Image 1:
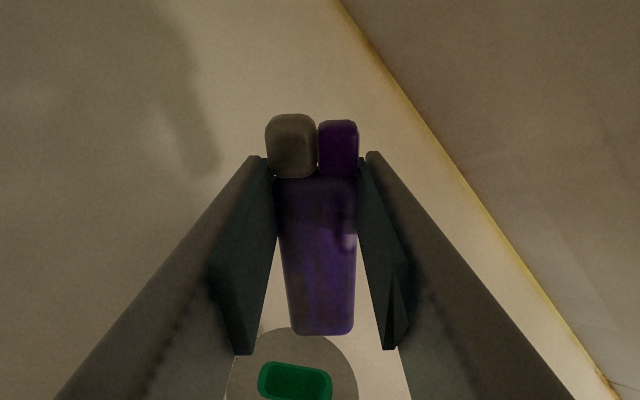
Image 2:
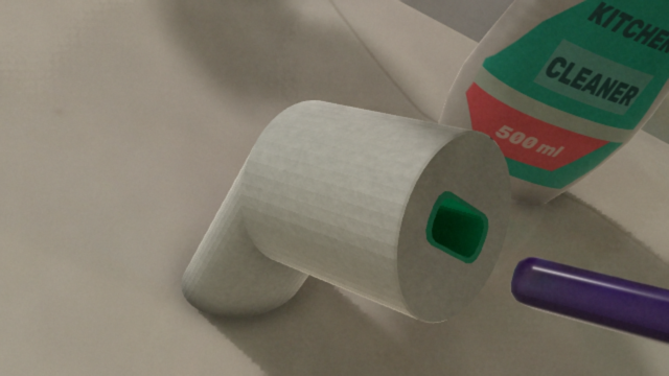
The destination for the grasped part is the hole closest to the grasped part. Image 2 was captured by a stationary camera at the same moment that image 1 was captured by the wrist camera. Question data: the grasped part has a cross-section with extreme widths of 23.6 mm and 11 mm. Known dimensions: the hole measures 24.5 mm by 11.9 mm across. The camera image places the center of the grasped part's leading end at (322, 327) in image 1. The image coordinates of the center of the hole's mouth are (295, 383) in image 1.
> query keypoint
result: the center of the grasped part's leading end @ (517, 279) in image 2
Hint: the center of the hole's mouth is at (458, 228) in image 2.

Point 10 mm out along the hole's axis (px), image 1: (300, 367)
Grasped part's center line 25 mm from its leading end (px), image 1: (320, 280)
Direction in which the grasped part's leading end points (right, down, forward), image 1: [0.04, 0.86, 0.51]
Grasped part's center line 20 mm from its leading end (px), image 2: (606, 302)
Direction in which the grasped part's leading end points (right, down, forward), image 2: [-0.87, -0.20, 0.44]
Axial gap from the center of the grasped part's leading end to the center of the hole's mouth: 2.3 cm
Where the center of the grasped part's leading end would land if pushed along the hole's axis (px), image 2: (437, 253)
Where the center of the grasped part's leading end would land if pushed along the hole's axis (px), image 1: (310, 365)
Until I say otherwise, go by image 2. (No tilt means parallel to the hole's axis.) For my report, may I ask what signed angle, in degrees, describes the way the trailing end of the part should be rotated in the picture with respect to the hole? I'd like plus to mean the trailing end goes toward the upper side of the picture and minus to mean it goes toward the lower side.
-4°
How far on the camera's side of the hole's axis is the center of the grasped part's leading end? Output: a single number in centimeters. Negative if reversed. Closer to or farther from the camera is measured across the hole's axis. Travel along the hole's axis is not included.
0.6
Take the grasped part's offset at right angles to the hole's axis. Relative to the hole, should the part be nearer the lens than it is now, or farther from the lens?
Farther
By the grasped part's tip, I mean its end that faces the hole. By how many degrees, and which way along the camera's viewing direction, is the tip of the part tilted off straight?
15° toward the camera
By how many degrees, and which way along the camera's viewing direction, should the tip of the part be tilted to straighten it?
15° away from the camera
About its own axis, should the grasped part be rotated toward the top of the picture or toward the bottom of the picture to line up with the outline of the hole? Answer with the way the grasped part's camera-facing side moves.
Up
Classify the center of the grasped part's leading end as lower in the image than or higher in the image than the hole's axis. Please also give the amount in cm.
Lower, 0.8 cm
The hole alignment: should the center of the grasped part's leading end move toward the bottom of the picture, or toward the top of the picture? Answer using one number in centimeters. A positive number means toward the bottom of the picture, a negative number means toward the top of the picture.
-0.8
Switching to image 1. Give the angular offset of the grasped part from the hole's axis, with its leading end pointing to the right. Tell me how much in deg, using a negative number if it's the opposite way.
13
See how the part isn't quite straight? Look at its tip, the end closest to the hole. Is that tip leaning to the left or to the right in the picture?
Right
